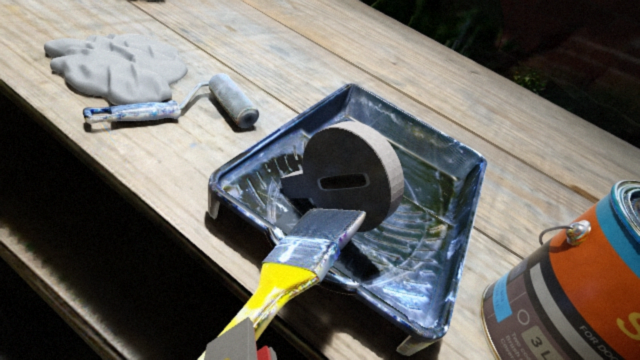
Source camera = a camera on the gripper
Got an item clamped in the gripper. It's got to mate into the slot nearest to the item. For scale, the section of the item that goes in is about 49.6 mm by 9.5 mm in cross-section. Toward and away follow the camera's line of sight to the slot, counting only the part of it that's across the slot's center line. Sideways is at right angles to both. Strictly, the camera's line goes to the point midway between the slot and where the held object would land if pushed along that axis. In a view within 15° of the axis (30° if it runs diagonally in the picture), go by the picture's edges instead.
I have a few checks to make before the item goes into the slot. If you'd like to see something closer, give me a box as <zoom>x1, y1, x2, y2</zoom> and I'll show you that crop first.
<zoom>160, 20, 500, 360</zoom>
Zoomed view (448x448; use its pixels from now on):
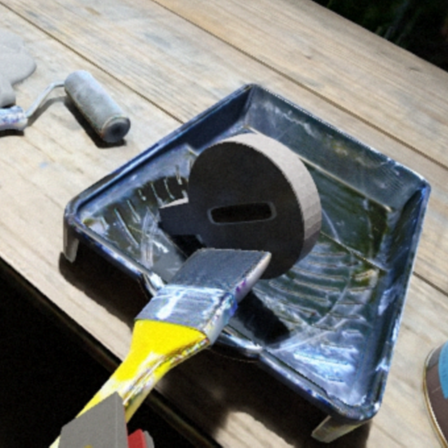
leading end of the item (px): (234, 252)
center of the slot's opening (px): (239, 213)
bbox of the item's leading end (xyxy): [200, 247, 271, 257]
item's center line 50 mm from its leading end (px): (189, 308)
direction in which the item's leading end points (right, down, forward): [0.49, -0.50, 0.72]

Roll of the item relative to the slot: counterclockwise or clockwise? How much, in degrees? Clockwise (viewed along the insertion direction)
clockwise, 9°

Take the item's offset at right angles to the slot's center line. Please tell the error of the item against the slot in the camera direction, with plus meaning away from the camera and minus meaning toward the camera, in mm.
-7.0 mm

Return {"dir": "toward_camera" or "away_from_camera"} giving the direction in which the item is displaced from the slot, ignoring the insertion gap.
{"dir": "toward_camera"}

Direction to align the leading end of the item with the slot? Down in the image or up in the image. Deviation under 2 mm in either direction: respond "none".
up

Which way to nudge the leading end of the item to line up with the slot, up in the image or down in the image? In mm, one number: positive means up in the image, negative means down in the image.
18.7

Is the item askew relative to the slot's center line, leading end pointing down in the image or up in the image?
up

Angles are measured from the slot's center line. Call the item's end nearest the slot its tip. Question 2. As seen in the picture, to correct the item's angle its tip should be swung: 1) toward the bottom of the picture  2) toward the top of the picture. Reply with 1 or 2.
1

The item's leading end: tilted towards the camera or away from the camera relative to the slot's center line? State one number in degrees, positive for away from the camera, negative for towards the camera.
4

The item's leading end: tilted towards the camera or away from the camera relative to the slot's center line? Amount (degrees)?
away, 4°
